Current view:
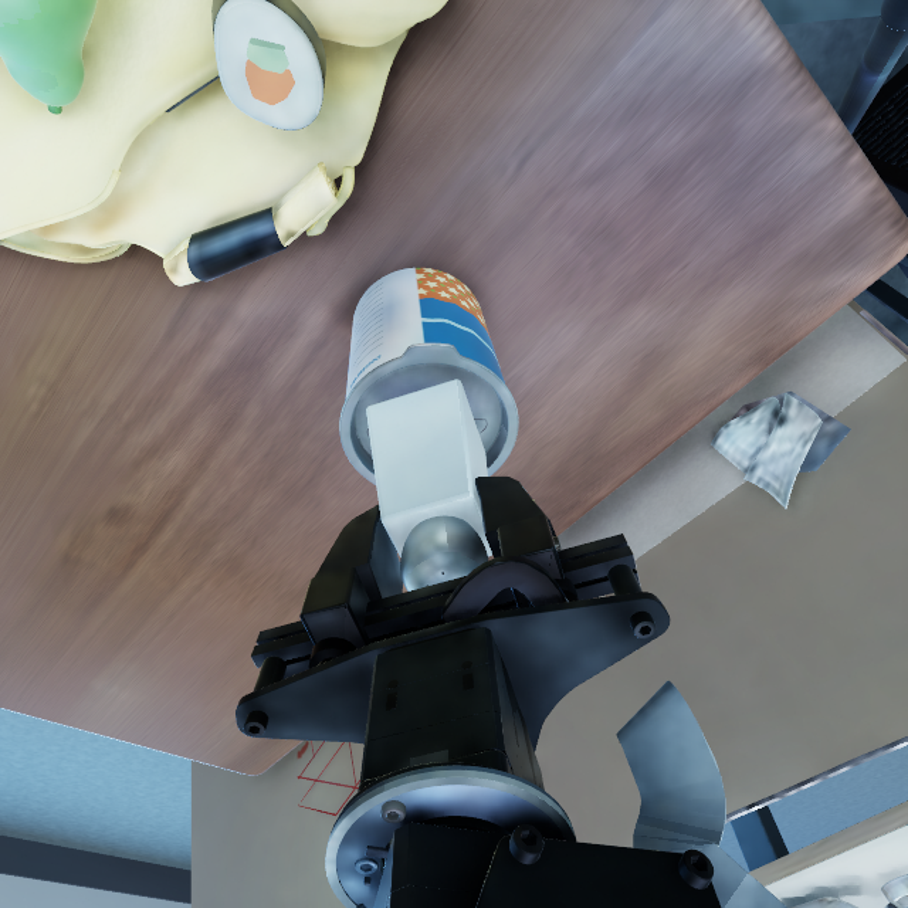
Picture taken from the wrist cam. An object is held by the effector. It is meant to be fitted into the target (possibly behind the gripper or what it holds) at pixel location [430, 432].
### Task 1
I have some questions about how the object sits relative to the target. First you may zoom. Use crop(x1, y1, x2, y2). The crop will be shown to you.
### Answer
crop(270, 370, 610, 710)
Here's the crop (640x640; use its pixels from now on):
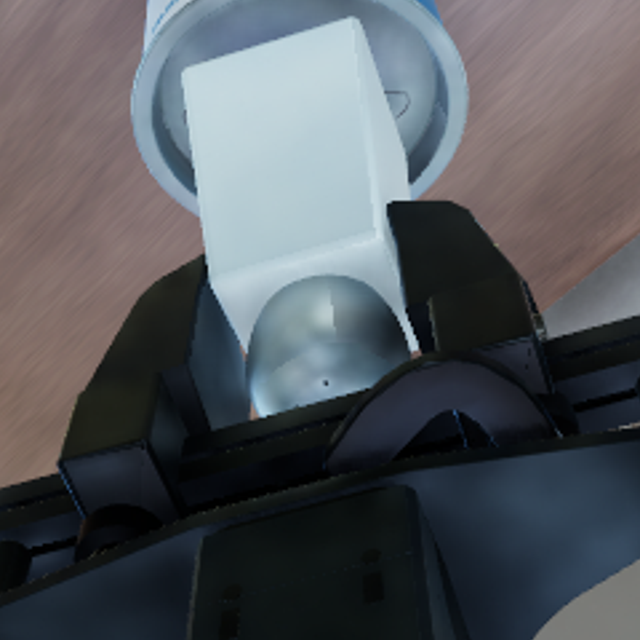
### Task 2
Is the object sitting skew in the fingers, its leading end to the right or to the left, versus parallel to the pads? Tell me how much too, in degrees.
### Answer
0°
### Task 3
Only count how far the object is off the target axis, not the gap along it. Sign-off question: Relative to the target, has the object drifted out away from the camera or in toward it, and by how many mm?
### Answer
In toward the camera, 2.6 mm
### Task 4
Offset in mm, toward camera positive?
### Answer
2.6 mm
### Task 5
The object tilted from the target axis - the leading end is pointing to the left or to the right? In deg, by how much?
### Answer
left, 1°
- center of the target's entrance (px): (301, 117)
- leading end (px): (297, 113)
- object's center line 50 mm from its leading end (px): (319, 297)
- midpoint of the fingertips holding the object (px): (320, 276)
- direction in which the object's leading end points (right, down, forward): [-0.10, -0.62, 0.78]
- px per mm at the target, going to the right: 5.1
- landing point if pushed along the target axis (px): (297, 107)
